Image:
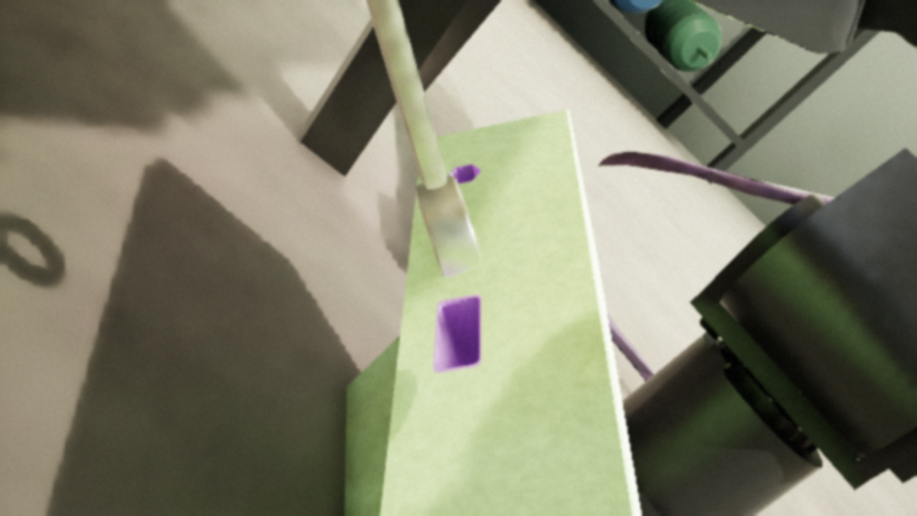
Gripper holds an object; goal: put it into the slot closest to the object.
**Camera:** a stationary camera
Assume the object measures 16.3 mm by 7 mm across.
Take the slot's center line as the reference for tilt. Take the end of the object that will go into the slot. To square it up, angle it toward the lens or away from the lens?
Toward the lens
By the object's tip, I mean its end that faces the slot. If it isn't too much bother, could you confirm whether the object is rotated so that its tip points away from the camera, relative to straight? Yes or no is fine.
Yes
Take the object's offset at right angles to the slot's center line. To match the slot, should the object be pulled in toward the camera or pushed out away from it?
Pulled in
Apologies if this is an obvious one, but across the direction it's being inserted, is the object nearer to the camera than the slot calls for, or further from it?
further
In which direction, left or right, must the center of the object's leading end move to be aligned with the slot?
left
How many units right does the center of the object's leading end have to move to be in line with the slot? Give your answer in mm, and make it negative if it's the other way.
-3.9
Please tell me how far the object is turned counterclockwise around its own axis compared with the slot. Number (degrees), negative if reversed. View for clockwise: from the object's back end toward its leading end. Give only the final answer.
14
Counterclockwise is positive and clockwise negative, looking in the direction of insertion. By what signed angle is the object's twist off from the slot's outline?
+14°
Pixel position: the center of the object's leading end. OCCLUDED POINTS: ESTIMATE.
[458, 262]
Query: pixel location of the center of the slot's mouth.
[458, 331]
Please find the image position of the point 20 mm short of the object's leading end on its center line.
[430, 168]
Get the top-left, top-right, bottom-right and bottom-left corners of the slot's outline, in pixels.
[438, 303], [479, 296], [479, 363], [434, 370]
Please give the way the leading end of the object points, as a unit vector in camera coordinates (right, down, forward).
[0.22, 0.75, 0.62]
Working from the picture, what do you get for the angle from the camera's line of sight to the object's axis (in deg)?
51°
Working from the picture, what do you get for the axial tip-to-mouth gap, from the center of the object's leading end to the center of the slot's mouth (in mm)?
10.2 mm
